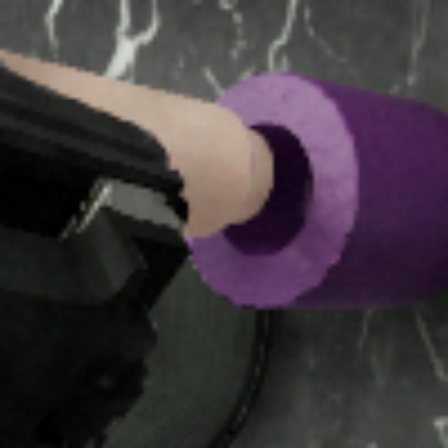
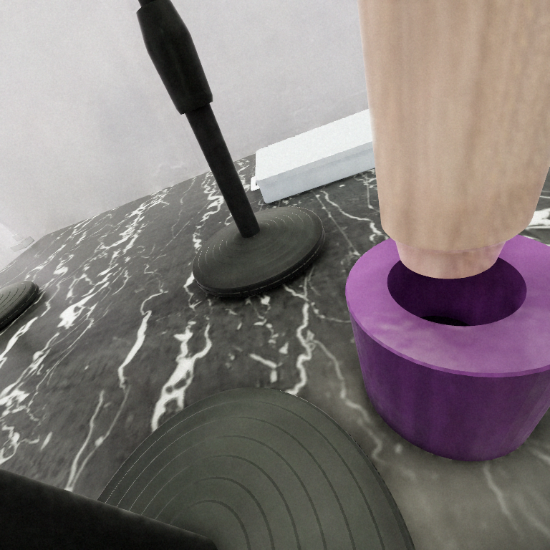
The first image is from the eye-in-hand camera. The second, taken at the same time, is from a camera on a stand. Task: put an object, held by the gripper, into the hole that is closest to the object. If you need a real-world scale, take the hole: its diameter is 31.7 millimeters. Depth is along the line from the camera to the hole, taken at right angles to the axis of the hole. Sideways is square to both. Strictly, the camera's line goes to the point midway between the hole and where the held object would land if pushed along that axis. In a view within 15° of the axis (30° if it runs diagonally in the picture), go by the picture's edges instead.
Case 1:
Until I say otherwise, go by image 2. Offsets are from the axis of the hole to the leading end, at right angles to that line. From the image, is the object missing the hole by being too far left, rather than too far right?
Yes
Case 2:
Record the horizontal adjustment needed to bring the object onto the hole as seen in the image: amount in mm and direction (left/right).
1.7 mm right
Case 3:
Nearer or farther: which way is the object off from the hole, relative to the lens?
Farther
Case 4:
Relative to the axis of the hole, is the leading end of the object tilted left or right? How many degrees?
1 deg right
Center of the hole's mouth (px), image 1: (261, 189)
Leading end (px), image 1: (240, 175)
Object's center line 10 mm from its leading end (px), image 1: (209, 171)
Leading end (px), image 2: (444, 254)
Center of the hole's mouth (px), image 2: (449, 280)
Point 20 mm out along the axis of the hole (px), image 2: (456, 217)
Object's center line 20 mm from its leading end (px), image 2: (450, 183)
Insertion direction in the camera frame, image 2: [0.31, 0.75, 0.59]
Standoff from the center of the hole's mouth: 7.5 mm
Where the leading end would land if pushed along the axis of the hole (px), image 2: (442, 275)
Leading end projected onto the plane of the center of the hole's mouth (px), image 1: (262, 178)
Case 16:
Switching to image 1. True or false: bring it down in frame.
True
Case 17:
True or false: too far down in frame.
False
